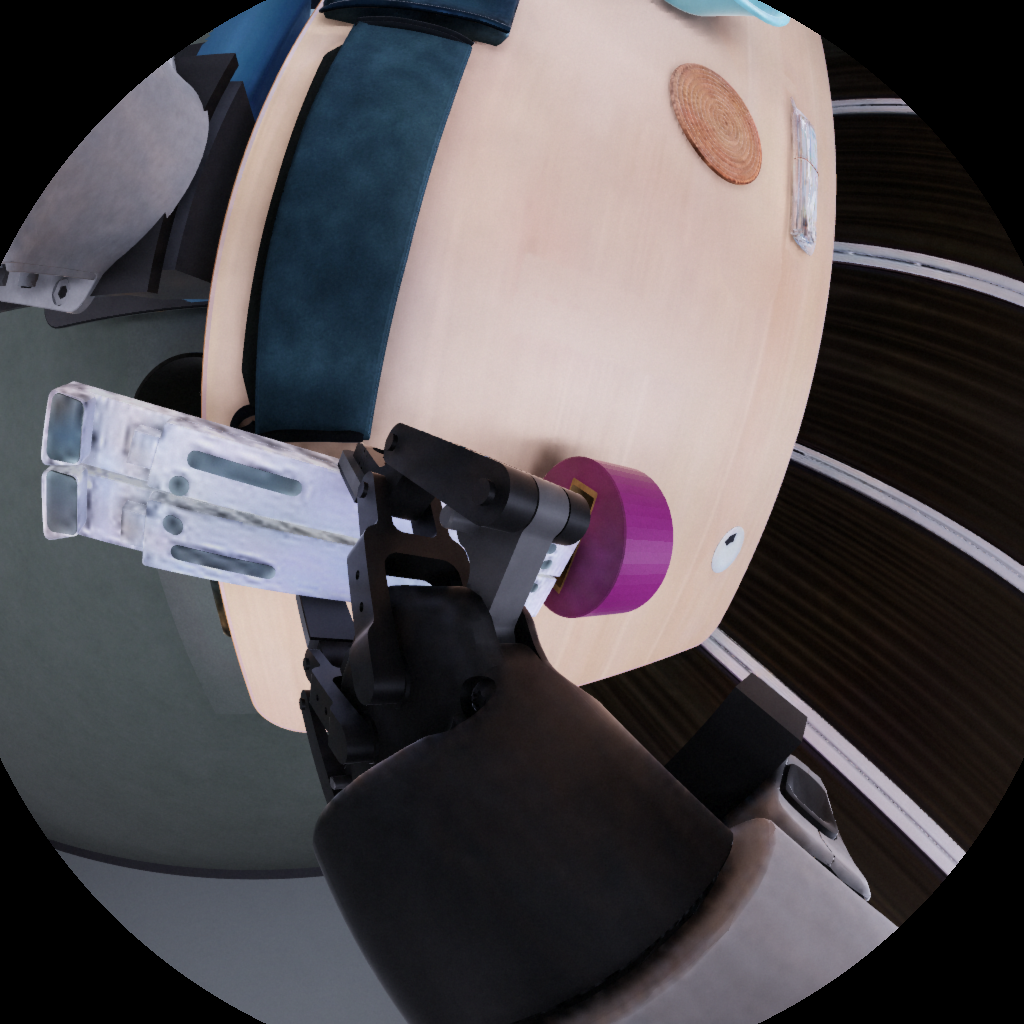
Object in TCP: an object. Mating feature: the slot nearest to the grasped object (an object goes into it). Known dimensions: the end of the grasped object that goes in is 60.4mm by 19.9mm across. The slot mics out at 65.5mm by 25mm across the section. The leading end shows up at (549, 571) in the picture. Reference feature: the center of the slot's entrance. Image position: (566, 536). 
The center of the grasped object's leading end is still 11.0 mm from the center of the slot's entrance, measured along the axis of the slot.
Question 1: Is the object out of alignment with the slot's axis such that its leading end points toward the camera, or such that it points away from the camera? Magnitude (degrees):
away, 13°

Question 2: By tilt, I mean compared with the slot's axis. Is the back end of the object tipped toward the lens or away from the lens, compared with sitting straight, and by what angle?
Toward the lens, 13°
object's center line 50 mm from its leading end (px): (490, 561)
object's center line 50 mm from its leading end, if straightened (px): (479, 570)

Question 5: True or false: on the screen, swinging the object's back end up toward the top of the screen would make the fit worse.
True

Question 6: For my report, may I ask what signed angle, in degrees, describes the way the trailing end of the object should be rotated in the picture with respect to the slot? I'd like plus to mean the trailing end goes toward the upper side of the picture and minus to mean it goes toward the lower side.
-7°
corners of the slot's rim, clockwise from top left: (572, 483), (594, 498), (560, 588), (542, 568)
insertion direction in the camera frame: [0.86, 0.09, 0.49]

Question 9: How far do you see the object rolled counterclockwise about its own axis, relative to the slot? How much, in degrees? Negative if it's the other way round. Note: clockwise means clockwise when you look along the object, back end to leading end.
-1
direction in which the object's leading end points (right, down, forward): [0.72, 0.21, 0.66]
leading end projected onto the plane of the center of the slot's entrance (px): (562, 571)

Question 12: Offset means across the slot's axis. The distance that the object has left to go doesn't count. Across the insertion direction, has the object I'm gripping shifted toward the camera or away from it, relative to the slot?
It has shifted away from the camera.

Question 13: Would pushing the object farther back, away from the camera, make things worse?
Yes
